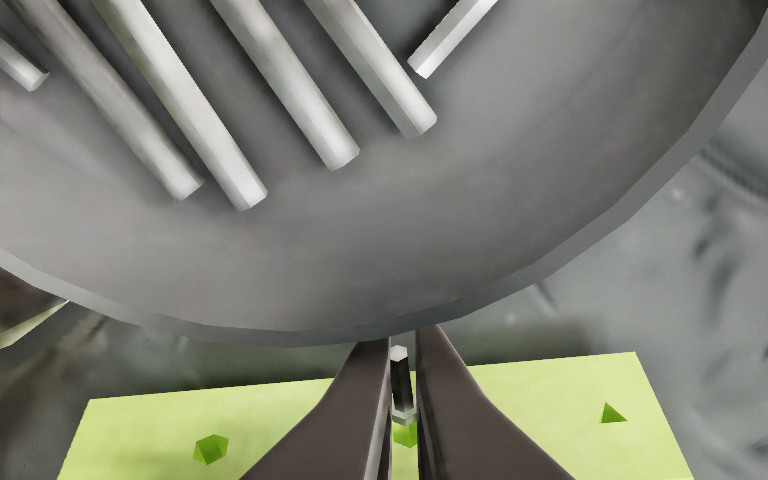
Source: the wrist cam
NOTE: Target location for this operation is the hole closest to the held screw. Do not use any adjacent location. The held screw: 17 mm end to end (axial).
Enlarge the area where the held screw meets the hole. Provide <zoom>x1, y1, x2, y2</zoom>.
<zoom>290, 290, 480, 480</zoom>
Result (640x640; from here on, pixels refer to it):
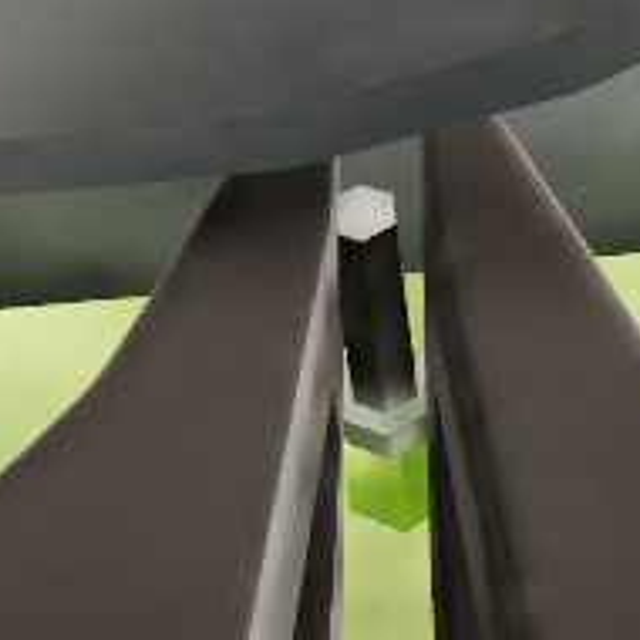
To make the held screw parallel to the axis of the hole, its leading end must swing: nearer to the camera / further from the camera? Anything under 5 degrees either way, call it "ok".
ok
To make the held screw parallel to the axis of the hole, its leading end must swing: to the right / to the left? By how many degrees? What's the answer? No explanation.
1 degree left
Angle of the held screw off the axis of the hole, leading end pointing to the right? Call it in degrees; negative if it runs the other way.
1
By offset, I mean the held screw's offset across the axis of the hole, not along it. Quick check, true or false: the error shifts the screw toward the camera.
True
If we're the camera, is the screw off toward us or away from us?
toward us
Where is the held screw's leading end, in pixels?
(389, 419)
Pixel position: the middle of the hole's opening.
(400, 479)
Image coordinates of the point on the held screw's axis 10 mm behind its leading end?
(372, 298)
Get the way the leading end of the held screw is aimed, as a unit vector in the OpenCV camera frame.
[0.11, 0.79, 0.60]
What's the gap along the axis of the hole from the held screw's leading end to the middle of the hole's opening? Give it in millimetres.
9.8 mm
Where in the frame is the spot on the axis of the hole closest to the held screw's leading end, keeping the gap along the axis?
(389, 374)
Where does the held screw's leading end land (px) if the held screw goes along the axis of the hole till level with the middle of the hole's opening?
(401, 525)
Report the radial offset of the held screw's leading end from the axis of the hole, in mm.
3.1
